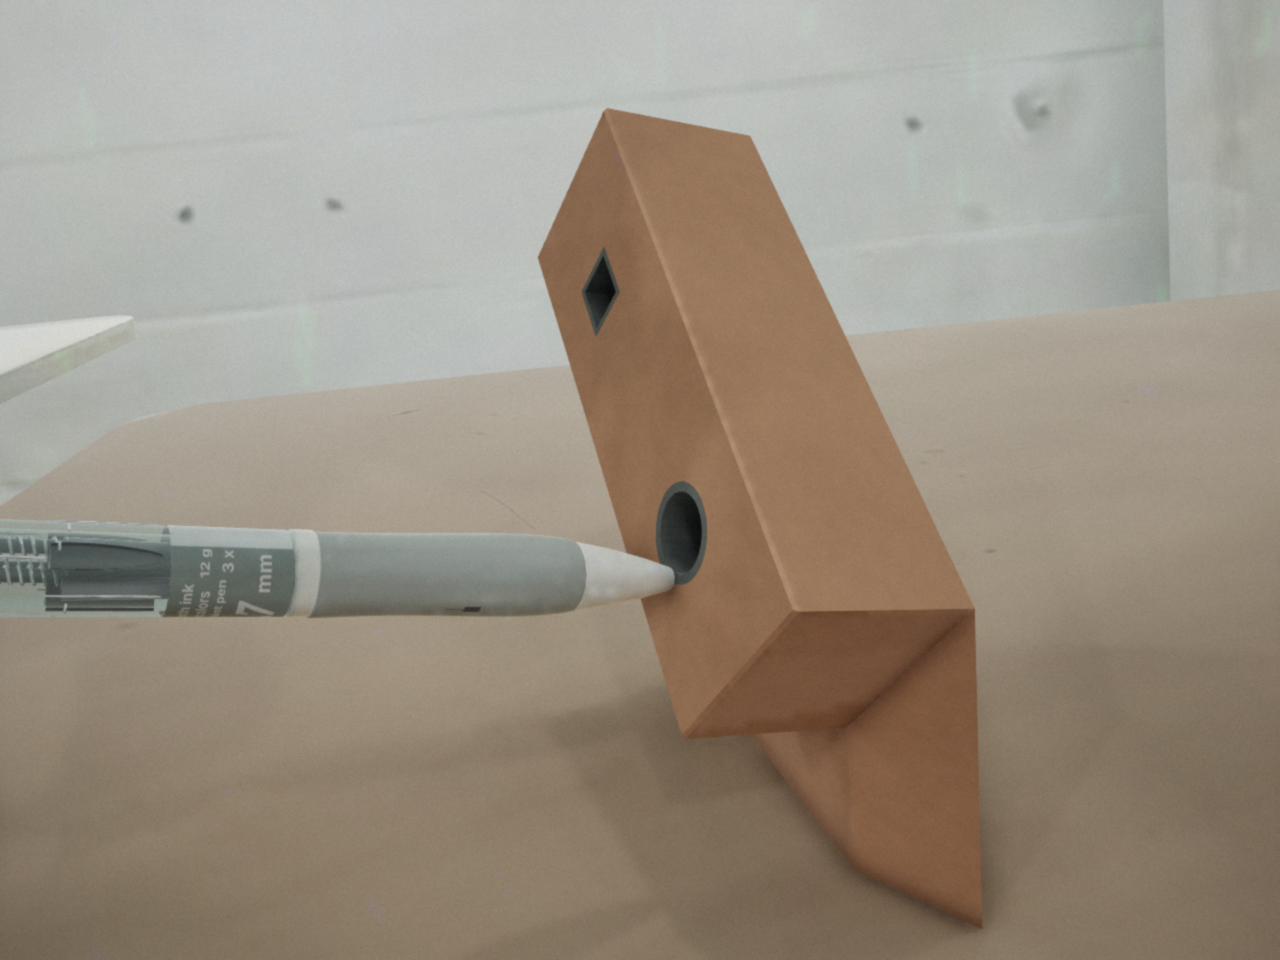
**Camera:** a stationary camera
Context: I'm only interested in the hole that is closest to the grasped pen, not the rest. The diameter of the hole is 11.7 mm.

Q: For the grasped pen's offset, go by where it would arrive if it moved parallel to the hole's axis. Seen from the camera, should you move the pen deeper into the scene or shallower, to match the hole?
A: Shallower
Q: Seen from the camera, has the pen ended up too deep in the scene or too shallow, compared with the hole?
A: Too deep
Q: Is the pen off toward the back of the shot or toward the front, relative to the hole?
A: Toward the back
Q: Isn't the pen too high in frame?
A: No
